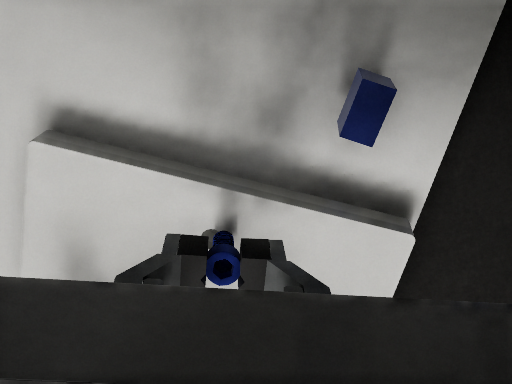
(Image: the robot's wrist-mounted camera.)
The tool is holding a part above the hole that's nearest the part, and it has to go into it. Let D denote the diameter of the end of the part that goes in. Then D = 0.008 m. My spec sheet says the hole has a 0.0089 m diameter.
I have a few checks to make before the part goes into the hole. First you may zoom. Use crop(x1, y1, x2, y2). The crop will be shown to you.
crop(160, 200, 270, 310)
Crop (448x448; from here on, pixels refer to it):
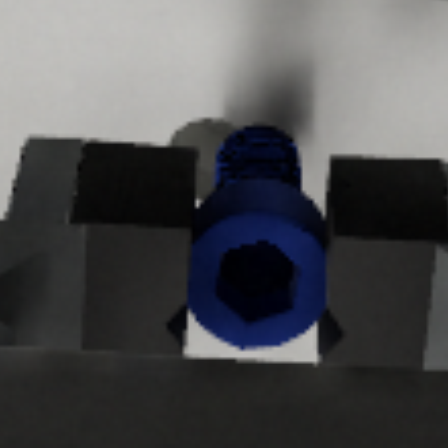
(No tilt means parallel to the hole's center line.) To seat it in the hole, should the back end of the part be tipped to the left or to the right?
left
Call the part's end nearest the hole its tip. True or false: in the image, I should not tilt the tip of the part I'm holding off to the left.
True
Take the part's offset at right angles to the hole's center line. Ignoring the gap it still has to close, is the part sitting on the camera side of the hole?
Yes
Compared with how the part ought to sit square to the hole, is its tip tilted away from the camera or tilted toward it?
Away from the camera
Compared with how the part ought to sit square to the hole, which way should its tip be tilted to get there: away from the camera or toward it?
Toward it
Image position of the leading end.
(258, 162)
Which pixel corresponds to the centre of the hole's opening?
(212, 161)
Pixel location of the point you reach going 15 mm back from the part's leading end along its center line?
(257, 221)
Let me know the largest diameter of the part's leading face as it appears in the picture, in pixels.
85
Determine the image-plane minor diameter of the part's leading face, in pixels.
79
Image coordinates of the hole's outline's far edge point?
(200, 199)
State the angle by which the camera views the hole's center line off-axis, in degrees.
31
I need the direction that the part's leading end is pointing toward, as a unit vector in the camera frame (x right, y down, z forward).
[-0.05, -0.26, 0.96]
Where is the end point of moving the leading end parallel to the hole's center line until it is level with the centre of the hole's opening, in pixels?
(261, 149)
